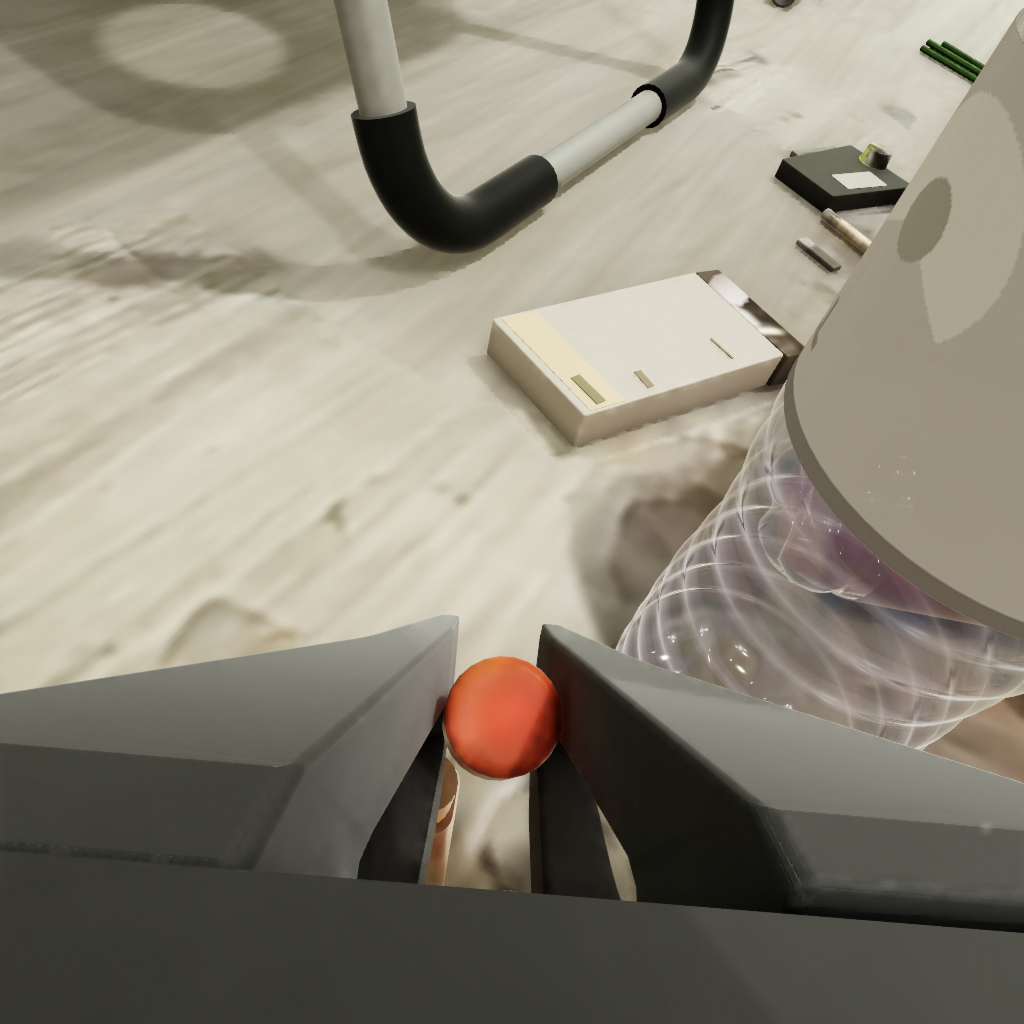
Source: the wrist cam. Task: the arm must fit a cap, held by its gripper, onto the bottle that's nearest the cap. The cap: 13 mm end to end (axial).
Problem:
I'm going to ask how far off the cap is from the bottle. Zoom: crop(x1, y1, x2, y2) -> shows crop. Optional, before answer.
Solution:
crop(290, 620, 660, 990)
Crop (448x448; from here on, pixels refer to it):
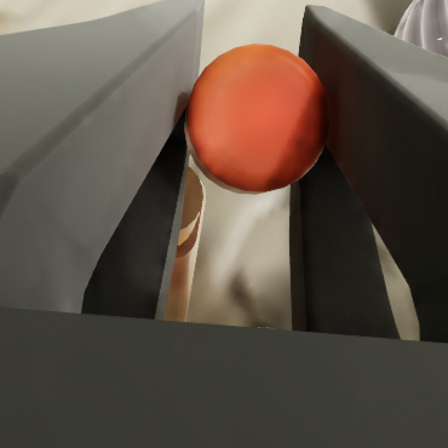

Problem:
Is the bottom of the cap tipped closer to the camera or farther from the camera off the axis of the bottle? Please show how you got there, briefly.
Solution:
Bottom at (249, 124)
10 mm back along its center line: (257, 117)
If it were straight, that would be at (267, 83)
The difference has a component of 33.2 px closer to the camera
At about 10.91 px/mm, that's 33.2 / 10.91 = 3.0 mm
Its upper end leans asin(3.0 / 10) = 17° that way, so its bottom points farther from the camera
Final answer: farther

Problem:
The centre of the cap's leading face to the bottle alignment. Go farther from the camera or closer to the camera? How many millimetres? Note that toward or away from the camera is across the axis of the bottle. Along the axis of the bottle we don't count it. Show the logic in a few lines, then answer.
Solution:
Bottom at (249, 124), bottle at (167, 195)
Gap along the axis ≈ 35.4 mm
Pushed straight on, it lands at (206, 223)
Its miss has a component of 12.7 px closer to the camera
Scale that way ≈ 7.99 px/mm
Offset = 12.7 / 7.99 = 1.6 mm
Final answer: farther, 1.6 mm

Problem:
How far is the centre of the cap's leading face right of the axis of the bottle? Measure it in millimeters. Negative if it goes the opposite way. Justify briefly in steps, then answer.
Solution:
Bottom at (249, 124), bottle at (167, 195)
Gap along the axis ≈ 35.4 mm
Pushed straight on, it lands at (206, 223)
Its miss has a component of 46.1 px right
Scale that way ≈ 7.73 px/mm
Offset = 46.1 / 7.73 = 6.0 mm
Final answer: 6.0
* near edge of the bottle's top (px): (154, 231)
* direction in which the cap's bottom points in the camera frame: [-0.08, 0.34, 0.94]
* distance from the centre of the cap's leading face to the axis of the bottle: 6.2 mm
